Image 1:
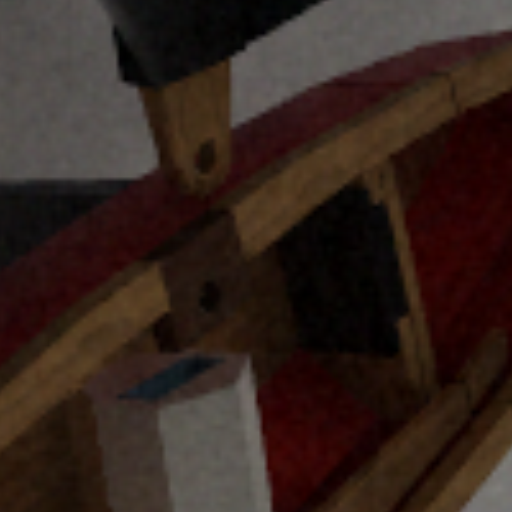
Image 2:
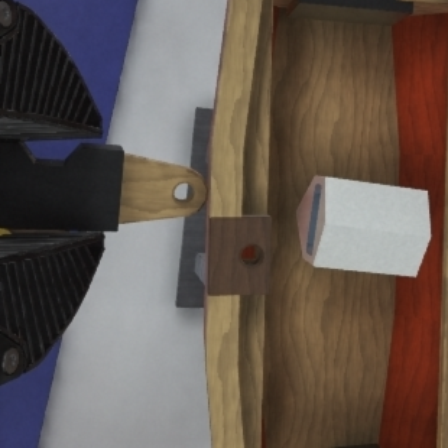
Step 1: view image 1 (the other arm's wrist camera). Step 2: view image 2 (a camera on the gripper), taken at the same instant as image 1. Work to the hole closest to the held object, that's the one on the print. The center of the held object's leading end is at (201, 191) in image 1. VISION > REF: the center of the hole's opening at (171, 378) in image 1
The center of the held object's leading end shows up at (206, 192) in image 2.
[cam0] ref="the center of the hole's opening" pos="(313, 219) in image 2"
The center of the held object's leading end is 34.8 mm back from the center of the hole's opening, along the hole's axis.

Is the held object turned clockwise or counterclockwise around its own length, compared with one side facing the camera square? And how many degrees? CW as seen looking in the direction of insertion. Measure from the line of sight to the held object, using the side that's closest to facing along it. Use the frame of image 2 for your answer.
12 degrees clockwise

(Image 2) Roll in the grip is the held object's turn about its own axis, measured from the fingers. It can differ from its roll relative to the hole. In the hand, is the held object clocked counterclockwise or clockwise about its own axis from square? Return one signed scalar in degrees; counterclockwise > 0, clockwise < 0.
-12

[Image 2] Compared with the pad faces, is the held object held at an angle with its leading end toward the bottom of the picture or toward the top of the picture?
down

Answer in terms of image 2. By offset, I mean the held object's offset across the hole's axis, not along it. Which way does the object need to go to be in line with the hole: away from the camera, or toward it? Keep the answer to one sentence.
It needs to go away from the camera.

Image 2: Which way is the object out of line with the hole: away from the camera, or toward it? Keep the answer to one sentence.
It is out of line toward the camera.

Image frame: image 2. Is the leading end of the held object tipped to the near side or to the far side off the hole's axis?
far side

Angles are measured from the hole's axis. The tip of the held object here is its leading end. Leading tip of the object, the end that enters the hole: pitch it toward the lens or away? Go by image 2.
Toward the lens

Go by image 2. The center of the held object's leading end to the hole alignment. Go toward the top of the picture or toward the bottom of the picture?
down

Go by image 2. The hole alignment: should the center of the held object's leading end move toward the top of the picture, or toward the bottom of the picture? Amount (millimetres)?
4.0 mm down

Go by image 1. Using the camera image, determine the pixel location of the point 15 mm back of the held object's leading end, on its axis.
(190, 112)

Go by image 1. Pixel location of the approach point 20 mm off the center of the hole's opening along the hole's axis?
(154, 276)

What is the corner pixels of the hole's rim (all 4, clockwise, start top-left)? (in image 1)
(124, 394), (185, 358), (217, 361), (156, 398)

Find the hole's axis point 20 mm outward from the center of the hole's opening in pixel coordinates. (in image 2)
(250, 211)

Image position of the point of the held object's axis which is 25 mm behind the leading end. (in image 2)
(114, 187)

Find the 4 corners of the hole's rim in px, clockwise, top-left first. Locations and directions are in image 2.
(315, 190), (320, 191), (312, 249), (307, 246)

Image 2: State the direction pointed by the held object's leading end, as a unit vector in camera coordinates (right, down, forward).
[0.91, 0.06, 0.40]

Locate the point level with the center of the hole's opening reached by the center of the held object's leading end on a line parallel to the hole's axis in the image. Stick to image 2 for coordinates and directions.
(323, 207)

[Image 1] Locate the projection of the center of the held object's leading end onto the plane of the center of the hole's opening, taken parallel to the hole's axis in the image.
(232, 373)
